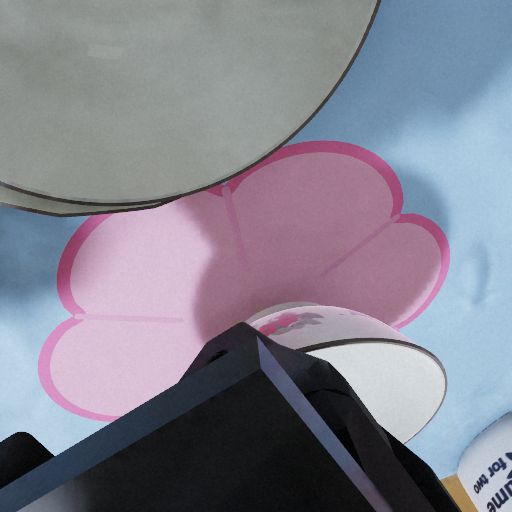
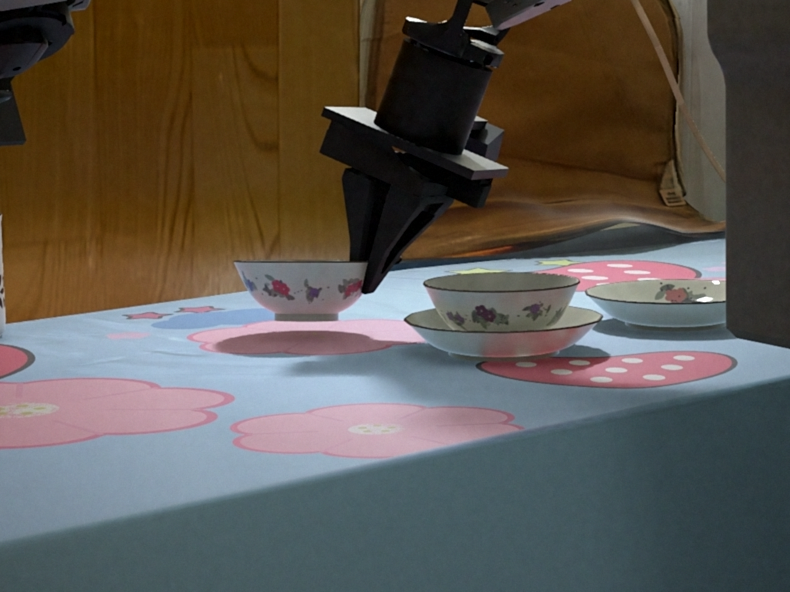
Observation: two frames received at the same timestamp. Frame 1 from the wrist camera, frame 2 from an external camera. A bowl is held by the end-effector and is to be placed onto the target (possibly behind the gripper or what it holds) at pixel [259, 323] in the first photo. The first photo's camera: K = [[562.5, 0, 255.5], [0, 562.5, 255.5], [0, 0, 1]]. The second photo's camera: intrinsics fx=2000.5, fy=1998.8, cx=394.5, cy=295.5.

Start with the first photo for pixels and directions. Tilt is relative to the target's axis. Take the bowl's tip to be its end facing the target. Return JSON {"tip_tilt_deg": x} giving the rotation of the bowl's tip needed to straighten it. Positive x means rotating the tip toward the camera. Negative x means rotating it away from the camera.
{"tip_tilt_deg": -2}

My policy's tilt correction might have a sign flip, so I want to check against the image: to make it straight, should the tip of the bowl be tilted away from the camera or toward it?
The tip should be tilted away from the camera.

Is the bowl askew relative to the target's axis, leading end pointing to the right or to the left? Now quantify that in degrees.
right, 6°

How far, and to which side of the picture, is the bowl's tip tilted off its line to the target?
6° to the right
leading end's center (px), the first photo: (284, 338)
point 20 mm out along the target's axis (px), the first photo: (277, 363)
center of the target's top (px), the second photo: (313, 335)
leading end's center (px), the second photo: (306, 320)
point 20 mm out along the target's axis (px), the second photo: (313, 303)
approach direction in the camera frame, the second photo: [0.02, 0.99, 0.13]
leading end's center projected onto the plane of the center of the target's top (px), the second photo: (307, 336)
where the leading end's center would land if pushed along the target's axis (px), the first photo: (274, 318)

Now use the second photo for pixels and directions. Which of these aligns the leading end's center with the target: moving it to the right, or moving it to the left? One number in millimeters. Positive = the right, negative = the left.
4
